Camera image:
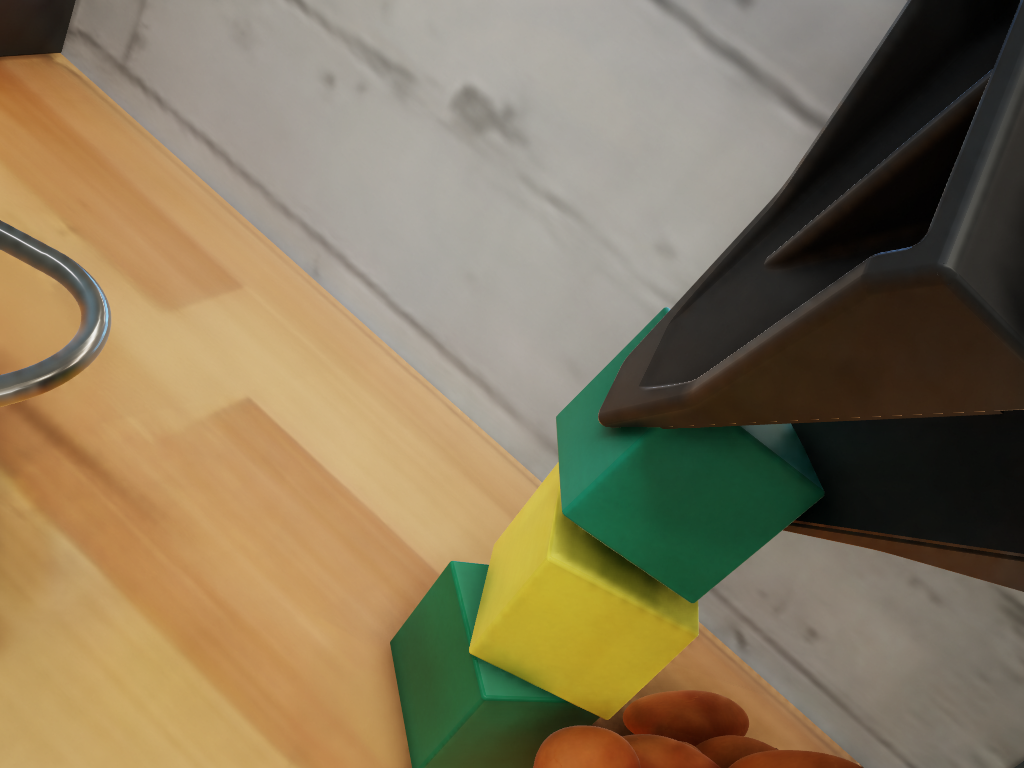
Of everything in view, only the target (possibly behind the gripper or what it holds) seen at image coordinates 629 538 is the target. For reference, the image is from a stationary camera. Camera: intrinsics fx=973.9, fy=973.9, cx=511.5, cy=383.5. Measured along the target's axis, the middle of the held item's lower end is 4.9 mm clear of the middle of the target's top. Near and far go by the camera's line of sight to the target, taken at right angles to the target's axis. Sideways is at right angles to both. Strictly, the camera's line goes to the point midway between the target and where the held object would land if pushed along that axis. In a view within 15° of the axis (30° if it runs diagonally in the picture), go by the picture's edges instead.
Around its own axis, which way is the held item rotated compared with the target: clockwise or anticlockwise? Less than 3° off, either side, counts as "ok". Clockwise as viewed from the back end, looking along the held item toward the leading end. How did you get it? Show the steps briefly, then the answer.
Across its leading end, its midline runs from (556, 462) to (680, 549)
Matched to the target, that would run from (556, 459) to (680, 552)
So it's rolled about 4° anticlockwise
Answer: anticlockwise

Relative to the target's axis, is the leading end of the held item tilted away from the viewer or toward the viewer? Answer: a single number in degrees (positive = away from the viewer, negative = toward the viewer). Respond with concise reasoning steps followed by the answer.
Leading end at (620, 506)
20 mm back along its center line: (702, 431)
If it were straight, that would be at (686, 430)
The difference has a component of 12.6 px away from the viewer
At about 3.0 px/mm, that's 12.6 / 3.0 = 4.2 mm
Its back end leans asin(4.2 / 20) = 12° that way, so its leading end points toward the viewer
Answer: -12

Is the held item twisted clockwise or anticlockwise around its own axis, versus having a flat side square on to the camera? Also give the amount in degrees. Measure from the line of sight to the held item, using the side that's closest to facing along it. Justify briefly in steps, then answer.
Across its leading end, its midline runs from (556, 462) to (680, 549)
Square to the camera, that would run from (563, 445) to (678, 570)
So it's rolled about 30° anticlockwise
Answer: anticlockwise, 30°
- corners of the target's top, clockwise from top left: (565, 449), (699, 521), (701, 636), (547, 557)
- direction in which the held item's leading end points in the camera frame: [-0.64, 0.67, 0.38]
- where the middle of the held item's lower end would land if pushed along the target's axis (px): (604, 524)
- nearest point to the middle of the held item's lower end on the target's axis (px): (645, 521)
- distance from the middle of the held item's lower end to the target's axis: 5.1 mm
